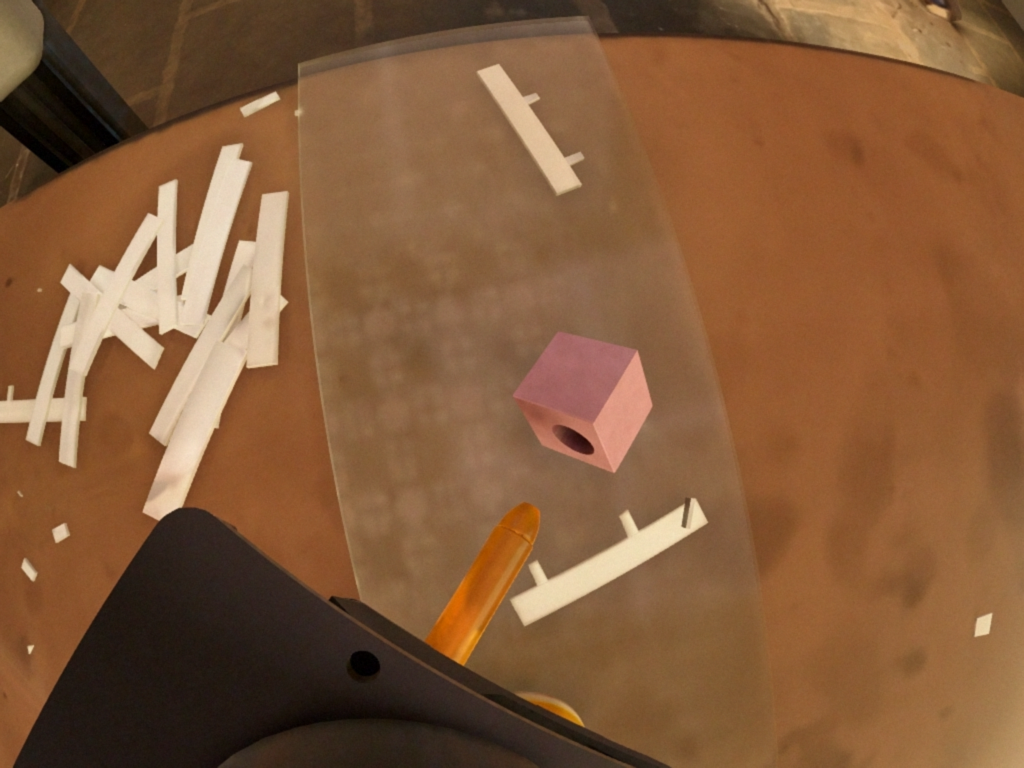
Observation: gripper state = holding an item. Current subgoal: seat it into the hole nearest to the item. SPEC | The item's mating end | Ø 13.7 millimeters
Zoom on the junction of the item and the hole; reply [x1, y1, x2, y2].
[390, 340, 680, 630]
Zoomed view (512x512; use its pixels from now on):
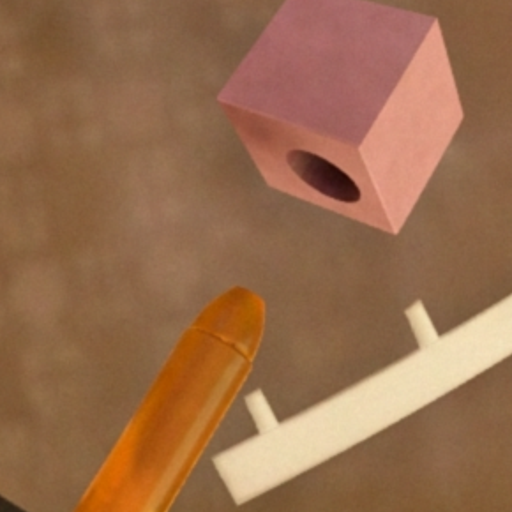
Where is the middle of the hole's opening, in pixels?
(322, 176)
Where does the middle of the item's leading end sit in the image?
(249, 295)
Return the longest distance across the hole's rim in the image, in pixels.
86
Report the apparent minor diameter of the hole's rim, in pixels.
31
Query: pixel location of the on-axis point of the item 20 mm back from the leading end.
(194, 389)
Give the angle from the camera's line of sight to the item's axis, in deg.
74
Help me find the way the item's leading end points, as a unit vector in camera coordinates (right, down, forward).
[0.49, -0.75, 0.45]
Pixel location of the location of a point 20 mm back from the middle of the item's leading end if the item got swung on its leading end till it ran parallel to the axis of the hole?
(188, 387)
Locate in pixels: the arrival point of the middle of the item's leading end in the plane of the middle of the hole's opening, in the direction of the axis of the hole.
(324, 177)
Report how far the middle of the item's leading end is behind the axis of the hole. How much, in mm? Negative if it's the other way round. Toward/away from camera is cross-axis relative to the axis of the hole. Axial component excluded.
-0.2
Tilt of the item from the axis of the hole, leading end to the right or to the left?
Left
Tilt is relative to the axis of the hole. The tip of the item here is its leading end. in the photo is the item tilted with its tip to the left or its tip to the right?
left
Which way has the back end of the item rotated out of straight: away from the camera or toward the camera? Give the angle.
Toward the camera, 4°
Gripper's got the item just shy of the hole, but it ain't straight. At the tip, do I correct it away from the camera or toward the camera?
Toward
